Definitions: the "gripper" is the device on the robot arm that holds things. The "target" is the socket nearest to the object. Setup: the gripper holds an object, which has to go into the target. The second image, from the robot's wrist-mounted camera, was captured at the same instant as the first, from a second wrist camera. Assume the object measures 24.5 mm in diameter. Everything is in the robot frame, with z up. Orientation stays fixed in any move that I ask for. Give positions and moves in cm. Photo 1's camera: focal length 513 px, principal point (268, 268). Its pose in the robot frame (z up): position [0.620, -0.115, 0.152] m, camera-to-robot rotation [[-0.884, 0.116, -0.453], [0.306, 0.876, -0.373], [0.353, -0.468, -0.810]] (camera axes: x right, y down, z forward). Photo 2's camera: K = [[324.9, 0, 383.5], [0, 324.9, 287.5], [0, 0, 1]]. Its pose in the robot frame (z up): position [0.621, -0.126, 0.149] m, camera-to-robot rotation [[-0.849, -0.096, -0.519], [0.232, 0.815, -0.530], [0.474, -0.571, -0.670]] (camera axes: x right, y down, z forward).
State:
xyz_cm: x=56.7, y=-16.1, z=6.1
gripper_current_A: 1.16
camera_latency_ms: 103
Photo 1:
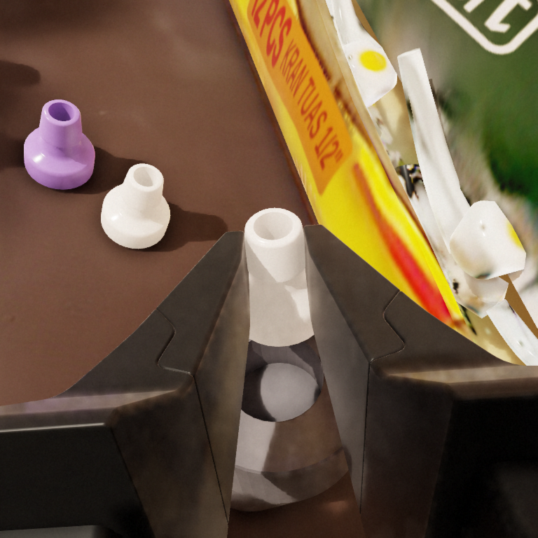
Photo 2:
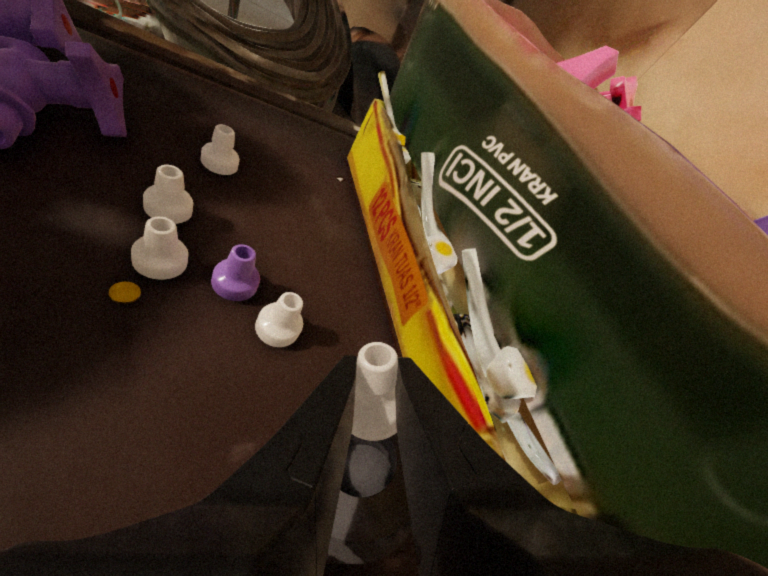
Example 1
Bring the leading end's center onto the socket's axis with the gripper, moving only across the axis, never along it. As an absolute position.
x=57.2, y=-15.4, z=6.1
